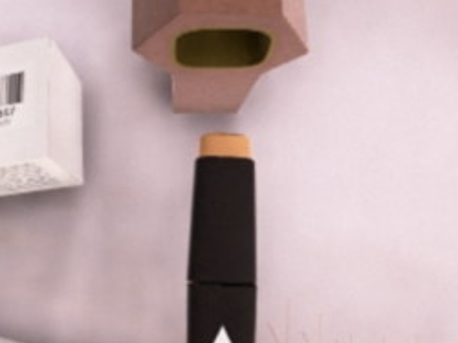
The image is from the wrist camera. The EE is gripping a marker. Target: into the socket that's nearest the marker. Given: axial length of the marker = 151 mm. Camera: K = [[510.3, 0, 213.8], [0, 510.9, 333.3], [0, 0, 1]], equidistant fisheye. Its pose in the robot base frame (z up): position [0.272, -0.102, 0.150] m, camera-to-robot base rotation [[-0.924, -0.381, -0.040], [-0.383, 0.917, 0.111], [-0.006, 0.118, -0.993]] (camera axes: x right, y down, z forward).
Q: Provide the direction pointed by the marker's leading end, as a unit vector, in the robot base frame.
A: [0.36, -0.93, 0.01]
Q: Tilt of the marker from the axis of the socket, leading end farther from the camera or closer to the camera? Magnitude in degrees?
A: closer, 1°
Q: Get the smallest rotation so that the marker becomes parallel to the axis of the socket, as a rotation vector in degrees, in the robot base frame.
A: [1, 0, 3]
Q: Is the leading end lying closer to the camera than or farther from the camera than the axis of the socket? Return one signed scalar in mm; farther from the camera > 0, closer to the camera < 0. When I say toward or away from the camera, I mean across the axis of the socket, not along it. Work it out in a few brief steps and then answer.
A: Leading end at (224, 138), socket at (222, 50)
Gap along the axis ≈ 20.4 mm
Pushed straight in, it lands at (220, 50)
Its miss has a component of 0.5 px farther from the camera
Scale that way ≈ 1.89 px/mm
Offset = 0.5 / 1.89 = 0.3 mm
=> 0.3
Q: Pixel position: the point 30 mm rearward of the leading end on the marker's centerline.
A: (221, 283)
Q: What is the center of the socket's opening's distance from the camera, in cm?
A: 11.4 cm
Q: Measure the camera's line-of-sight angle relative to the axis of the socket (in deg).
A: 65°
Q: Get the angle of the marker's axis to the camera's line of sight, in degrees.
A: 75°
